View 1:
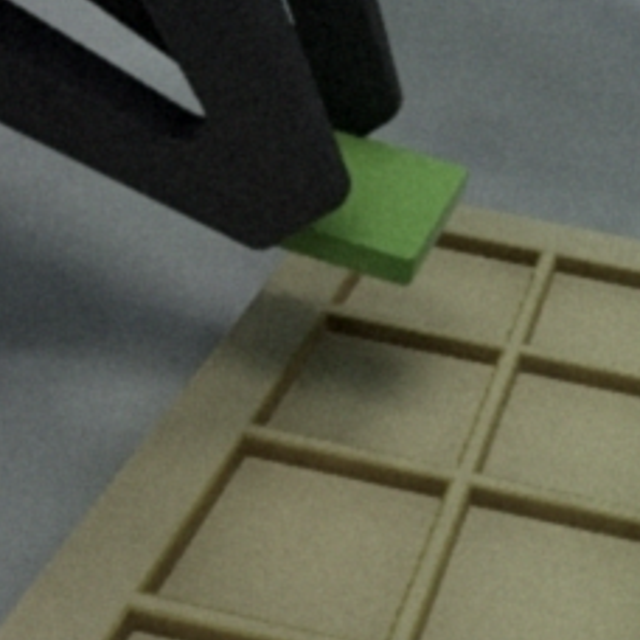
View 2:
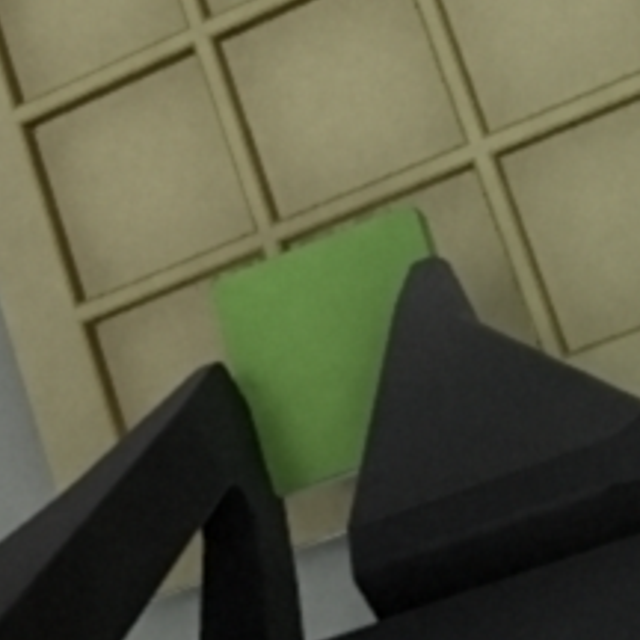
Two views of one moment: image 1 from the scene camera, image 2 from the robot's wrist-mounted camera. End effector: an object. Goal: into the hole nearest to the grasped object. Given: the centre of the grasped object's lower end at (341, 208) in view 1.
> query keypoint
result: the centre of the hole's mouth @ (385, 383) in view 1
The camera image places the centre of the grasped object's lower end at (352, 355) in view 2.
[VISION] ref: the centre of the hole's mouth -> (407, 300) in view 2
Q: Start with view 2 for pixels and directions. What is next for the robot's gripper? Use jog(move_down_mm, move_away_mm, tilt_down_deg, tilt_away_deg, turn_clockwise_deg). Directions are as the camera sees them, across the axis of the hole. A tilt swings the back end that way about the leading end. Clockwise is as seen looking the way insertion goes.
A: jog(-7.2, 1.7, 5, -3, -1)
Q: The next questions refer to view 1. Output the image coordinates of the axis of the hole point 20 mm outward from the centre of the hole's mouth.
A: (392, 252)
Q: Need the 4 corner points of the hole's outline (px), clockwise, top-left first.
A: (326, 311), (502, 349), (455, 466), (253, 422)
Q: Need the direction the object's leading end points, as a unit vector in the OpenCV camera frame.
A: [-0.23, 0.76, 0.60]
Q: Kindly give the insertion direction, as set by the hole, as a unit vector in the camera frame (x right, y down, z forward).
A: [-0.13, 0.79, 0.60]
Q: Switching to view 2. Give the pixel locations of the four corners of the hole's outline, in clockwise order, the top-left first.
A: (279, 241), (472, 162), (544, 361), (344, 435)
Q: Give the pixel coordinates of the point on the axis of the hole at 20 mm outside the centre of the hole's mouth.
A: (357, 289)
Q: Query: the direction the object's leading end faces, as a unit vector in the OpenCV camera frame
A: [0.33, 0.15, 0.93]
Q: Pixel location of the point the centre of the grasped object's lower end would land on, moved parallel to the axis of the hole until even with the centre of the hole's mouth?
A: (412, 359)
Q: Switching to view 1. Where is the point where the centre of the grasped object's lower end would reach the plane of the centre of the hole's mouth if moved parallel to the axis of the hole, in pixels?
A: (338, 364)
